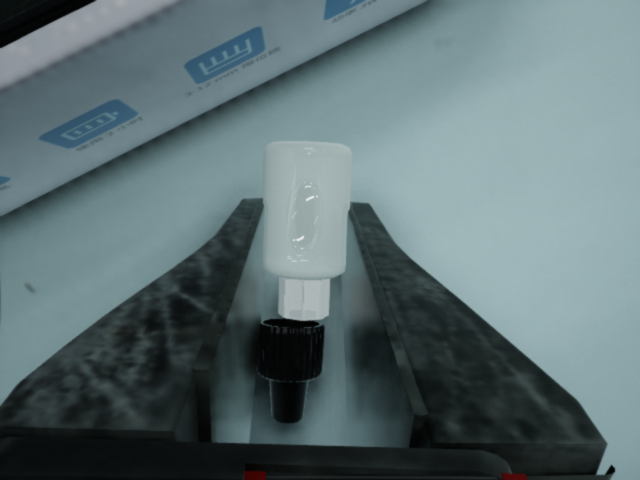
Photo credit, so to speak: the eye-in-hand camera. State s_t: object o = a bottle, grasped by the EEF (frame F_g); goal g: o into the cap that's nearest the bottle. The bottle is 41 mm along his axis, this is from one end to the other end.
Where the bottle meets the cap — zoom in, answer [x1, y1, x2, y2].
[170, 120, 410, 360]
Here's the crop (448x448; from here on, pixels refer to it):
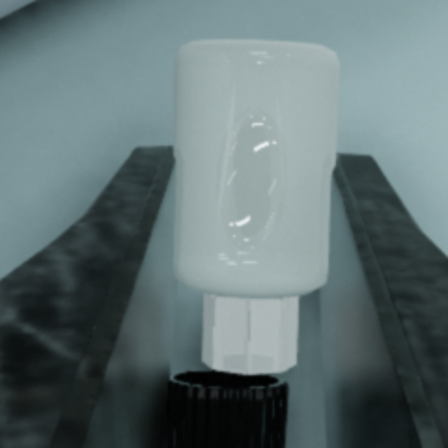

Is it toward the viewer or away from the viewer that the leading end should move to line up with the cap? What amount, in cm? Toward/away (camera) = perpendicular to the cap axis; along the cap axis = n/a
0.00 cm

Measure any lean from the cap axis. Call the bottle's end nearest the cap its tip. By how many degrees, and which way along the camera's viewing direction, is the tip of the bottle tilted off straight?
6.3° away from the camera

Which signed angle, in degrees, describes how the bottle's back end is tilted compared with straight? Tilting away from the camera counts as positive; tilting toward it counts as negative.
-6.3°

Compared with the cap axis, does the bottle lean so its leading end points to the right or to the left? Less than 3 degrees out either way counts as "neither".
neither
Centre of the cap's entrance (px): [226, 378]
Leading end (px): [249, 362]
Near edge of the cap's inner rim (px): [225, 387]
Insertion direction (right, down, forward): [-0.04, 1.00, 0.00]
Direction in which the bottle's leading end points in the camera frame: [-0.03, 0.99, 0.11]
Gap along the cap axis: 0.22 cm
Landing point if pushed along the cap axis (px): [248, 379]
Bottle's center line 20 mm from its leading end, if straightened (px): [255, 208]
